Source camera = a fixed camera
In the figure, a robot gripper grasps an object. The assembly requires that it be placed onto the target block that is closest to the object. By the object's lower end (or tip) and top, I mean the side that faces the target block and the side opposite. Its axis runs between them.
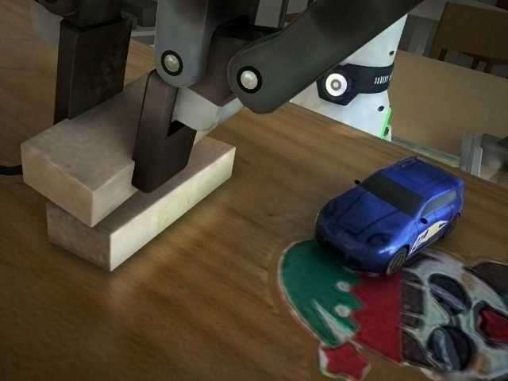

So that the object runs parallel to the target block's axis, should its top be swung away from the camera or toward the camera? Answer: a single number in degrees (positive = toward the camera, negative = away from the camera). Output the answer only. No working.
-15
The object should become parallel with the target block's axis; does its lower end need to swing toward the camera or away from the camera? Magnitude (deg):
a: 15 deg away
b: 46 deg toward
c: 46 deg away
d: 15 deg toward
d
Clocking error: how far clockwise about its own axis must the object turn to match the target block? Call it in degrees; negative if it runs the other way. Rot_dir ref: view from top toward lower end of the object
0
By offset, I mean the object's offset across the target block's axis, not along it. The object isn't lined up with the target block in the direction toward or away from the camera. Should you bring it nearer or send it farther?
Farther
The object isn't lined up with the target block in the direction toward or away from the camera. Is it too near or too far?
Too near
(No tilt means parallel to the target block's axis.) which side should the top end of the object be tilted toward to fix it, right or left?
left
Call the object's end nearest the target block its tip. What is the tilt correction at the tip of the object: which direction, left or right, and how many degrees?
Right, 4°
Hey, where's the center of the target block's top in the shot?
(155, 170)
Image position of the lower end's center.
(144, 142)
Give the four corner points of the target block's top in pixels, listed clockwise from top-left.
(43, 202), (185, 126), (237, 146), (111, 235)
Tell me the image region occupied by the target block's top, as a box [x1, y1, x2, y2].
[43, 126, 237, 235]
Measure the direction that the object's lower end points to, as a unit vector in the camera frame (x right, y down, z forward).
[-0.26, 0.68, 0.69]
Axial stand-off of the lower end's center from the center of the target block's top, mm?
12.9 mm
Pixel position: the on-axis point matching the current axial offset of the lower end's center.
(158, 137)
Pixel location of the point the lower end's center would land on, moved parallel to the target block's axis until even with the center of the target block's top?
(142, 176)
